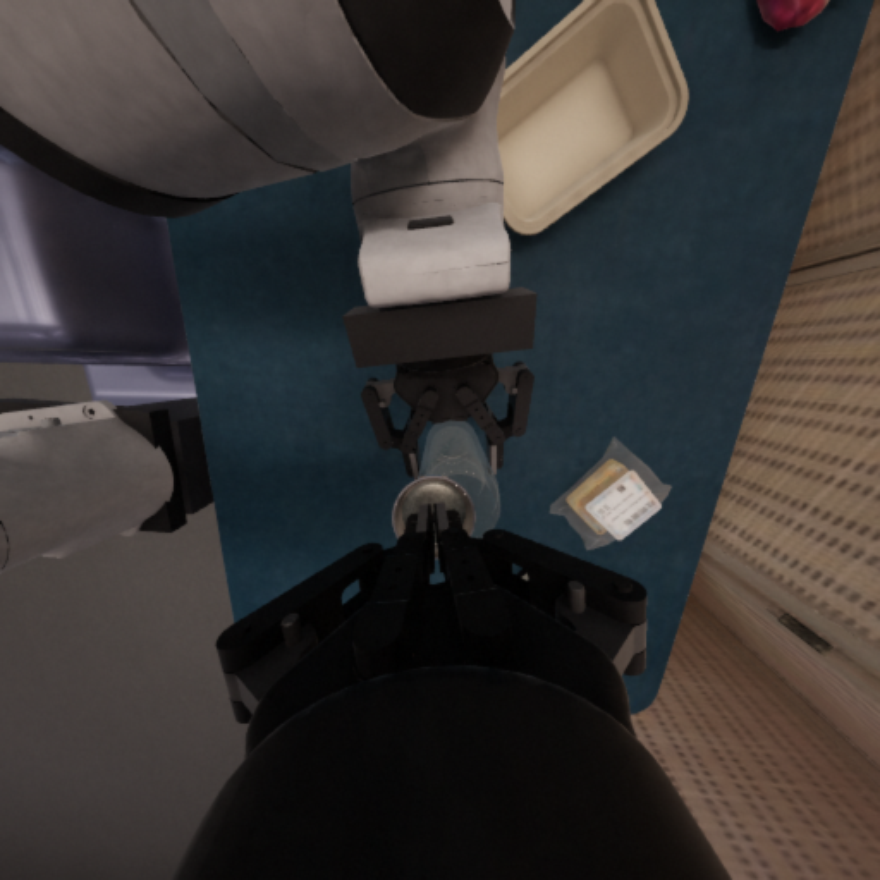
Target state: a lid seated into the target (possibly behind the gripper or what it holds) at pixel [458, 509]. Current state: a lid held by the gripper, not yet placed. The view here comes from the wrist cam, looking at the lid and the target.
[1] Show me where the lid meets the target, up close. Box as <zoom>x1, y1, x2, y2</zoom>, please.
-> <zoom>320, 380, 520, 580</zoom>
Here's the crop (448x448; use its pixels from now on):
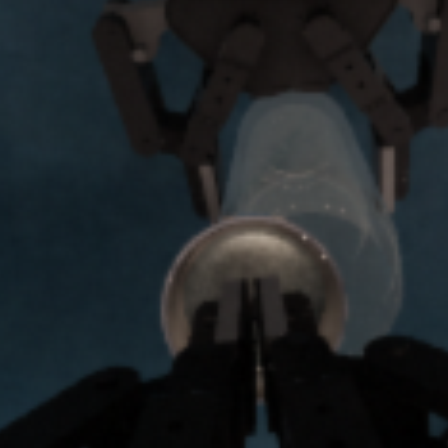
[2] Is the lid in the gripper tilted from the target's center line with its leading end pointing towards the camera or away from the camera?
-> Away
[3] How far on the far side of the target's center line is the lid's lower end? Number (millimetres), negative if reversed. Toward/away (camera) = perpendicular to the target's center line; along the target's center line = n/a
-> -7.2
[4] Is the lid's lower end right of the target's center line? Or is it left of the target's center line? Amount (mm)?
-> Left, 17.5 mm
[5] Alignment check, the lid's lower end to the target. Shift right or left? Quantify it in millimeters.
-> Right, 17.5 mm
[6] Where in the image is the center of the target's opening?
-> [309, 290]
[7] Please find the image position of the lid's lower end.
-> [254, 290]
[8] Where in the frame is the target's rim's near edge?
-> [309, 212]
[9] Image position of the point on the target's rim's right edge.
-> [392, 289]
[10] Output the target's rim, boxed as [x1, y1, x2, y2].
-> [227, 213, 392, 363]
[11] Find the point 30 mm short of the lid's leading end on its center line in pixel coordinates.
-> [254, 318]
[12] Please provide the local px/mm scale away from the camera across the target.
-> 2.8
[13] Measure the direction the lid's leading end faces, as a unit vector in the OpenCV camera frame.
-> [-0.02, 0.01, 1.00]
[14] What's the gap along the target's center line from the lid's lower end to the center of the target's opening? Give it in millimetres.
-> Hard to tell from this far: about 0 to 23 mm. A closer look would help.
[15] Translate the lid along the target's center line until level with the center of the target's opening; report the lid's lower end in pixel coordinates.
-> [255, 271]
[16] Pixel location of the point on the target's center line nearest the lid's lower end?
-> [311, 311]
